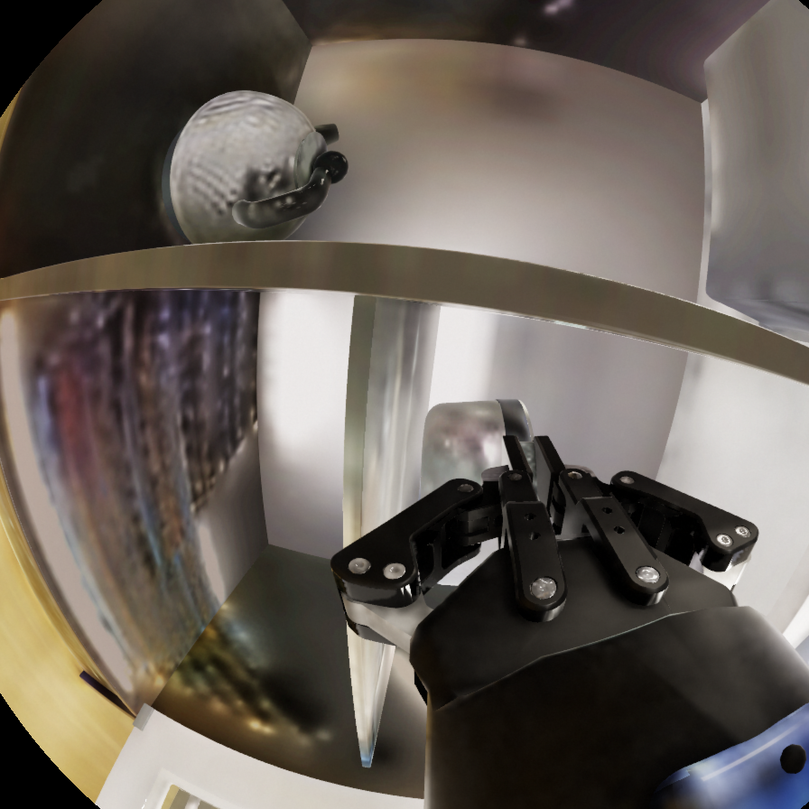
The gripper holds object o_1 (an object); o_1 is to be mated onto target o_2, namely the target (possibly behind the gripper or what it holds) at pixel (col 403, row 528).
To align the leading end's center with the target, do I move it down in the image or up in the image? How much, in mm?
25 mm down
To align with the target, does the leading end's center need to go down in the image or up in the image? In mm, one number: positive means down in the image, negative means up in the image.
25
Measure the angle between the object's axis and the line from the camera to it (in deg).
86
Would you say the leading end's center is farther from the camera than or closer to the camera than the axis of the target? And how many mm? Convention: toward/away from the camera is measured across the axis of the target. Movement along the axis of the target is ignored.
Can't tell exactly from this view: probably between 28 mm closer and 1 mm closer. I'd look again from closer, or from another side.
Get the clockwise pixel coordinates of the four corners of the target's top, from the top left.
[375, 293], [441, 305], [410, 574], [370, 769]
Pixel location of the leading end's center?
[427, 493]
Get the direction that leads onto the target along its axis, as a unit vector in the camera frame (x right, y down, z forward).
[-0.99, -0.13, 0.01]
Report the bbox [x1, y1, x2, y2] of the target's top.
[370, 293, 441, 769]
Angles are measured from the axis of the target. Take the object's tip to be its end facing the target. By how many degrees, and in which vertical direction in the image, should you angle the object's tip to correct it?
8° up
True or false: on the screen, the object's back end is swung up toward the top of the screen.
True
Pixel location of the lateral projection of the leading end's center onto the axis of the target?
[422, 531]
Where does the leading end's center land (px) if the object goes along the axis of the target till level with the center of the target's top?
[406, 490]
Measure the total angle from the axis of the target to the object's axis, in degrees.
8
